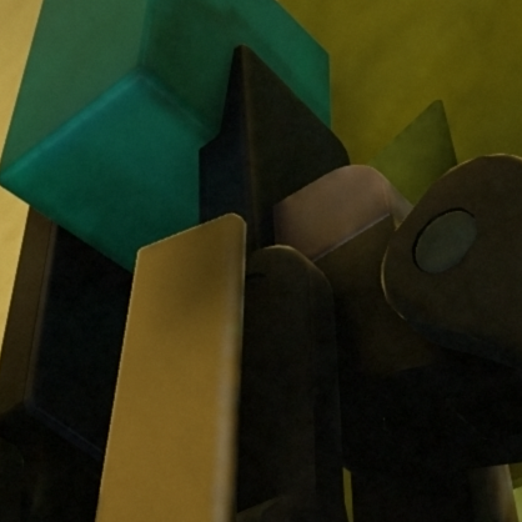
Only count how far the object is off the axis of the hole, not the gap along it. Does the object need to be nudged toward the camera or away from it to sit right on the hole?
Toward it
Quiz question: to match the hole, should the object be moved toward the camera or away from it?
Toward it
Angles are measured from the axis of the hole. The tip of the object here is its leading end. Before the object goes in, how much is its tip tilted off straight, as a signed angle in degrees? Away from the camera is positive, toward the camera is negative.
+2°
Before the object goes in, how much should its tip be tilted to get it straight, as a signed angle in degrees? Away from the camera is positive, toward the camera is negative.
-2°
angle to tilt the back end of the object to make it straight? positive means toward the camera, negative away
-2°
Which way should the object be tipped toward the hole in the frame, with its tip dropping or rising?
rising
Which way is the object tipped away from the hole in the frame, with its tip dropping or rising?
dropping
